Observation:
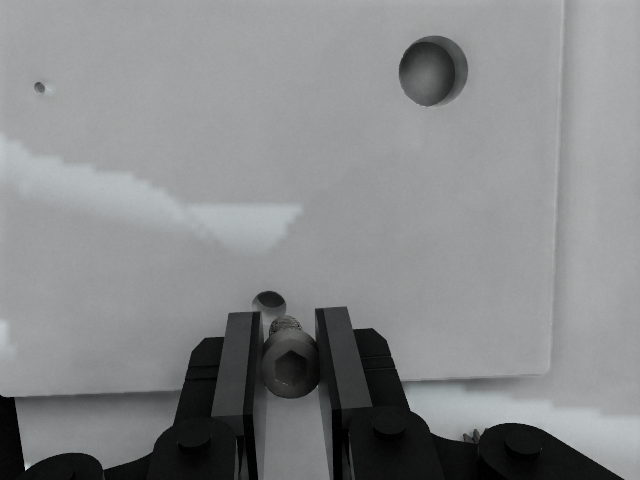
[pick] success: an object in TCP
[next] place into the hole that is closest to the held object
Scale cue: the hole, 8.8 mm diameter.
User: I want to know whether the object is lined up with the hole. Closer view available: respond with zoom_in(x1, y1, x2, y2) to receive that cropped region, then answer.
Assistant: zoom_in(220, 250, 380, 410)
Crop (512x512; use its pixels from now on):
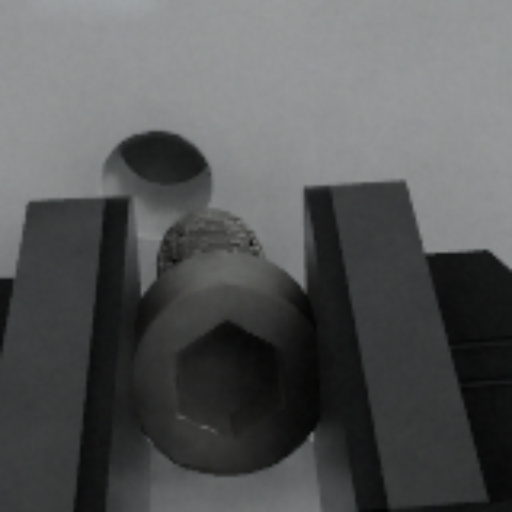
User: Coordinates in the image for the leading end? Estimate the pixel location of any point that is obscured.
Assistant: (210, 261)
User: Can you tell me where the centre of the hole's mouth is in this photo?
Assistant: (155, 185)
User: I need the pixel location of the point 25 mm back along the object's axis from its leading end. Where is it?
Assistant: (227, 365)
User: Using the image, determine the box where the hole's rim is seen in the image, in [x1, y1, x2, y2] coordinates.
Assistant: [101, 132, 210, 237]
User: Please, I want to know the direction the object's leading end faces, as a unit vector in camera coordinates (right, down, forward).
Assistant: [-0.10, -0.13, 0.99]
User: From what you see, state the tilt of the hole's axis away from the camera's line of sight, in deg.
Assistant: 19°
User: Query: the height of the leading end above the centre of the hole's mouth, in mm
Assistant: 11.8 mm
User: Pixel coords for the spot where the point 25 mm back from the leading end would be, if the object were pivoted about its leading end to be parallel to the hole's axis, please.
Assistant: (193, 396)
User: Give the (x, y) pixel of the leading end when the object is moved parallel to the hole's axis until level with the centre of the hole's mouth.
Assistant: (216, 211)
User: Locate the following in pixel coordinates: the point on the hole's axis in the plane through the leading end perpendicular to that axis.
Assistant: (145, 233)
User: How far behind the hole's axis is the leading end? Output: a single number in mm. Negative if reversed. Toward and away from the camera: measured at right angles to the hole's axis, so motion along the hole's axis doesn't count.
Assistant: 1.3
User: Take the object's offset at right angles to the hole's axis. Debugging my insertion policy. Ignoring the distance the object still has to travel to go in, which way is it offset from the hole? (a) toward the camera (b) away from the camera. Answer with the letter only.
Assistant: b
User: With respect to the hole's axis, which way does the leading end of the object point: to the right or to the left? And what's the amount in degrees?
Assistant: left, 4°
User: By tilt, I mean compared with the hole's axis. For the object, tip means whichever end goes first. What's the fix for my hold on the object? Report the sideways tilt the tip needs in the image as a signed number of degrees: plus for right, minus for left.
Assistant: 4°
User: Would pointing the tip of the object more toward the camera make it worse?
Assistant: No
